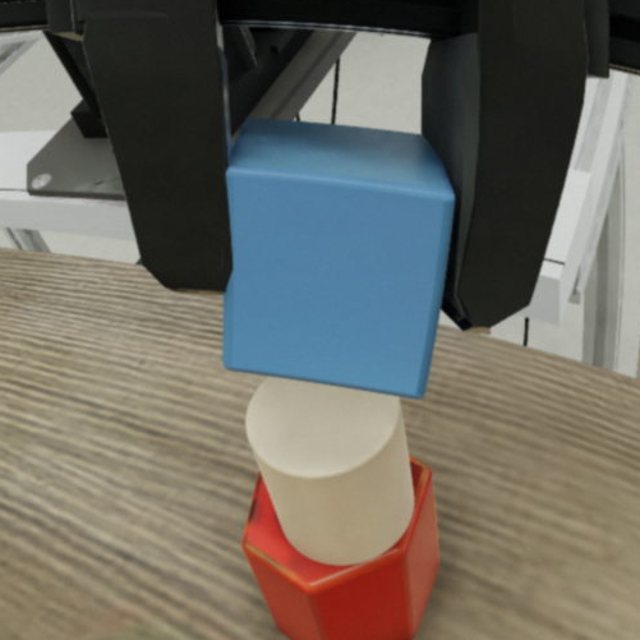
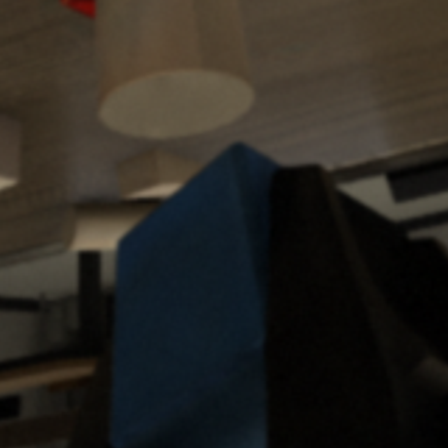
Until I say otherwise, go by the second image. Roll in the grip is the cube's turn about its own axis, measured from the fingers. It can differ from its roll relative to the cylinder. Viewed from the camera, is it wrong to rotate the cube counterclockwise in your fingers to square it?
No
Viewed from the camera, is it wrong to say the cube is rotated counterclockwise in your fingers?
Yes
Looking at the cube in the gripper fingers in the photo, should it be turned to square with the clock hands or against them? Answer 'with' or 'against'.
against
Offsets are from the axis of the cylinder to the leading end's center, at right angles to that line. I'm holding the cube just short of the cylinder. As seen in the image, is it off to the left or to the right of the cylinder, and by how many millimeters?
To the right, 7.7 mm
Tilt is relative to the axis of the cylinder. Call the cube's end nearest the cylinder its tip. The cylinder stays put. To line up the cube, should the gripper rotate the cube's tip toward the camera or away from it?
Rotate the tip 24° toward the camera.
